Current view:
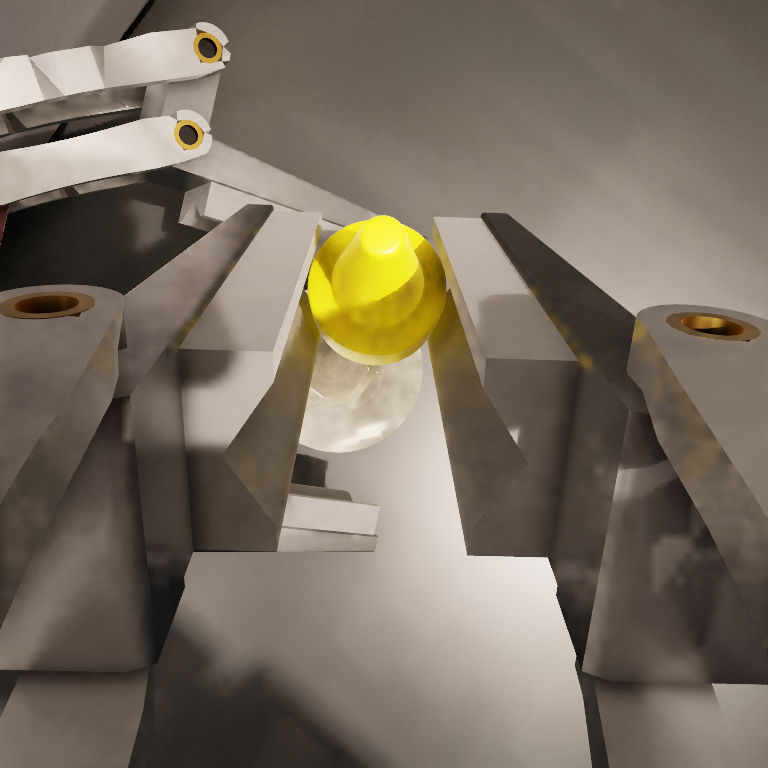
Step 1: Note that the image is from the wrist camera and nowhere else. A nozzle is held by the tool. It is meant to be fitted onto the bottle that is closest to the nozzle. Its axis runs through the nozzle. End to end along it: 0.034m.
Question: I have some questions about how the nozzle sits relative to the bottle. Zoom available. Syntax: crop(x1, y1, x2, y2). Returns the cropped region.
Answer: crop(180, 110, 530, 460)
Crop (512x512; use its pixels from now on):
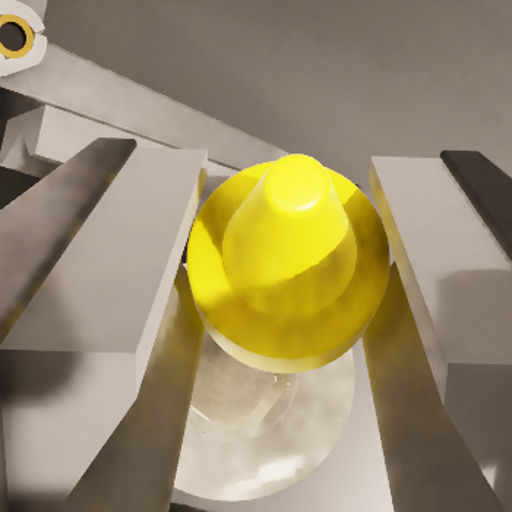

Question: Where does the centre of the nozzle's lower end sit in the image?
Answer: (285, 282)

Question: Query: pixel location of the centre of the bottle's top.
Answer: (221, 365)

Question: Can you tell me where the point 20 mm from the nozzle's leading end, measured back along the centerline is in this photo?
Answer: (291, 232)

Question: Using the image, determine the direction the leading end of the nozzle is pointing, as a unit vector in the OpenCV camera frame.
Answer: [-0.04, 0.12, 0.99]

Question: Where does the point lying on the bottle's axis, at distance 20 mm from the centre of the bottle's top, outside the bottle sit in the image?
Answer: (213, 357)

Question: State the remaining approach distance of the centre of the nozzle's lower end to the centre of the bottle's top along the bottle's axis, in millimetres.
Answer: Unclear from nearly end-on: about 0 to 10 mm. A side view would settle it.

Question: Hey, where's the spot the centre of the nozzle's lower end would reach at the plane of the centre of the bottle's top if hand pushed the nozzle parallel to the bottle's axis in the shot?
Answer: (285, 287)

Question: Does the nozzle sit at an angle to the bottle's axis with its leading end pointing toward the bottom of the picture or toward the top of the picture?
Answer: down

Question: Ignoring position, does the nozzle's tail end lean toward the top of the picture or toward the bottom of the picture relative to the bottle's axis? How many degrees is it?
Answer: 7° up

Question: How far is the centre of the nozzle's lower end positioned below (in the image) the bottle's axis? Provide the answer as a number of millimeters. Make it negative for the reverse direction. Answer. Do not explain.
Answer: -9

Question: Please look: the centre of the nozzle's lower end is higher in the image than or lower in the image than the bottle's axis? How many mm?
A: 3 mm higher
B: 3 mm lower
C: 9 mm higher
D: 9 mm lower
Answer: C

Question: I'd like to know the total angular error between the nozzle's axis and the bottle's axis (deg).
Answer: 7
